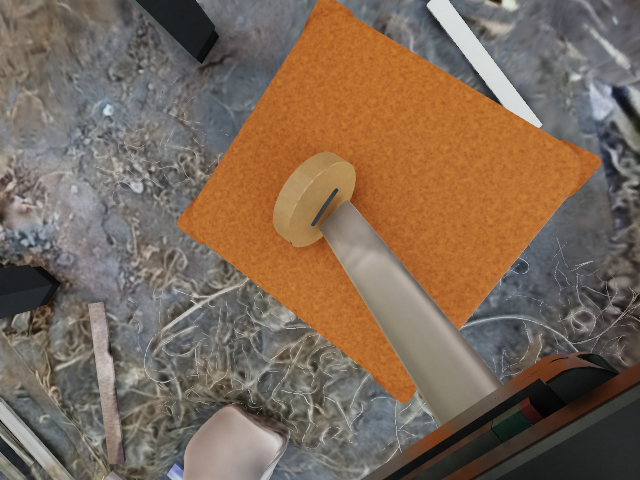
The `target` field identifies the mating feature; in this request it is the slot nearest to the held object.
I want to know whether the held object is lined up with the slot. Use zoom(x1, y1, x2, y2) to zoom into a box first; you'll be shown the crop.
zoom(300, 170, 470, 340)
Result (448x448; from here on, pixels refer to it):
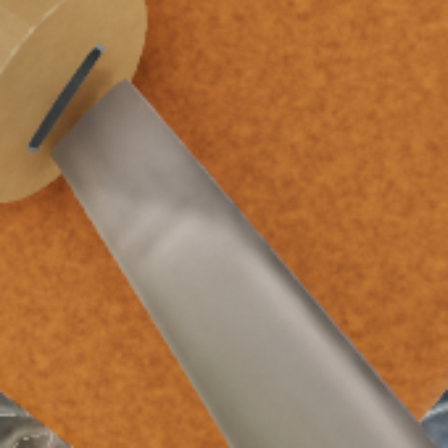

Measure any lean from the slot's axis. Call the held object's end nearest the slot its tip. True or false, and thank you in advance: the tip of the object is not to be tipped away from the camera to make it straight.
True

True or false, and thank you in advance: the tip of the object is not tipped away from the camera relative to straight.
False

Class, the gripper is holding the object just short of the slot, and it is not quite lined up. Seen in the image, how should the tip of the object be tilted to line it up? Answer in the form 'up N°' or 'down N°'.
down 12°

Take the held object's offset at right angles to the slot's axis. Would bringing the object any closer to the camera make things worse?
No

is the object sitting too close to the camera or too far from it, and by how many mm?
too far from the camera, 11.3 mm

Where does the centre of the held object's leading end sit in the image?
[89, 119]

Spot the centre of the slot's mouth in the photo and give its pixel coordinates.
[64, 98]

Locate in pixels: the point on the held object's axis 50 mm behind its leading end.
[177, 244]

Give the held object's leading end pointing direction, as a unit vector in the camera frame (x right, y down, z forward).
[-0.35, -0.60, 0.72]

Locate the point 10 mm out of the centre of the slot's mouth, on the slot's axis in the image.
[93, 119]

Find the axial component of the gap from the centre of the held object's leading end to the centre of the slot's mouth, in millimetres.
3.9 mm

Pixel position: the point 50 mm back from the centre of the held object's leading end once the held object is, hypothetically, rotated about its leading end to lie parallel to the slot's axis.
[246, 231]

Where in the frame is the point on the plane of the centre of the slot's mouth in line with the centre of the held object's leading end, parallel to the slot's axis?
[78, 111]
